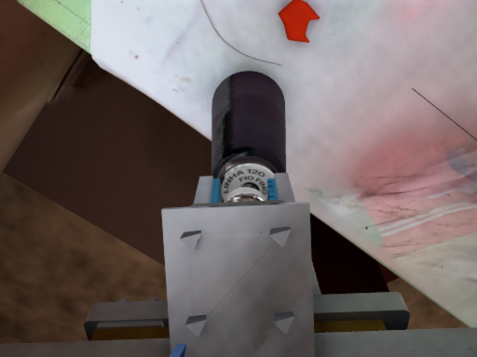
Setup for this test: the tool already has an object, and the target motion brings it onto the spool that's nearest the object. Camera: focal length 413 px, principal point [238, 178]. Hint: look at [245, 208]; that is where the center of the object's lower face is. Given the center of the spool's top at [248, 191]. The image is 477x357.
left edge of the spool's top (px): [215, 191]
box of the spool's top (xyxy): [215, 162, 281, 217]
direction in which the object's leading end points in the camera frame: [0.02, -0.32, 0.95]
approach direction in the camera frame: [0.01, -0.54, 0.84]
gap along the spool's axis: 13.0 mm
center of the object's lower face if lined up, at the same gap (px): [249, 207]
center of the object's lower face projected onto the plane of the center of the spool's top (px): [245, 192]
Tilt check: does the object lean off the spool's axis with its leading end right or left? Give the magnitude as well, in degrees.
right, 0.5°
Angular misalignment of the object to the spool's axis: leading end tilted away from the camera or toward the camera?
away
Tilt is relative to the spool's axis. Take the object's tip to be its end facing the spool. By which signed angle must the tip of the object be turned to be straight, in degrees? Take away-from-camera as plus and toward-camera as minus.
-13.5°
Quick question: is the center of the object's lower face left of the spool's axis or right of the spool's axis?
left
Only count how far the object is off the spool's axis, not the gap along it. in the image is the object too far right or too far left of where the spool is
too far left
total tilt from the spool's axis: 13.5°
